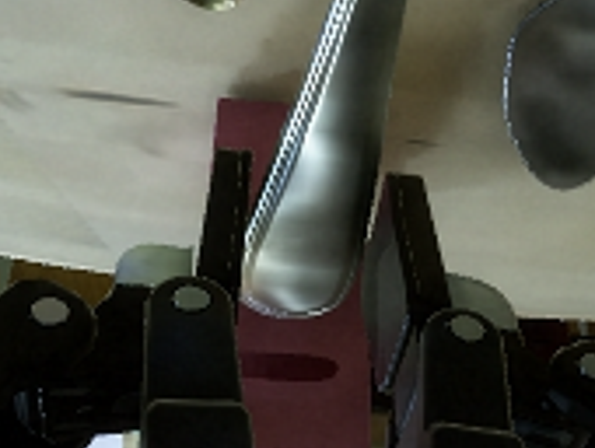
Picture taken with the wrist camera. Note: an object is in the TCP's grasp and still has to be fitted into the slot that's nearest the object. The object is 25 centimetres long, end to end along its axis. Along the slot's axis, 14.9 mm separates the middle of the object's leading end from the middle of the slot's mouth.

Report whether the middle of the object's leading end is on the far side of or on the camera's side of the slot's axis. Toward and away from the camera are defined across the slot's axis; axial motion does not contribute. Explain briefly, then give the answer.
Leading end at (284, 312), slot at (281, 366)
Gap along the axis ≈ 14.9 mm
Pushed straight in, it lands at (278, 336)
Its miss has a component of 28.2 px away from the camera
Scale that way ≈ 4.09 px/mm
Offset = 28.2 / 4.09 = 6.9 mm
So: far side
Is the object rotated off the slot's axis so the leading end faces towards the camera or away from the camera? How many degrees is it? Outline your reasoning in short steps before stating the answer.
Leading end at (284, 312)
50 mm back along its center line: (327, 150)
If it were straight, that would be at (314, 192)
The difference has a component of 46.4 px away from the camera
At about 5.11 px/mm, that's 46.4 / 5.11 = 9.1 mm
Its tail end leans asin(9.1 / 50) = 10° that way, so its leading end points towards the camera
So: towards, 10 degrees
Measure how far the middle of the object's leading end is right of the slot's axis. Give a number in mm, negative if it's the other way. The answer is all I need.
-2.3
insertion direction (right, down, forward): [-0.11, 0.64, 0.76]
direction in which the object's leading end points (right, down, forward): [-0.16, 0.76, 0.63]
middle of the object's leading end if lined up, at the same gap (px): (287, 344)
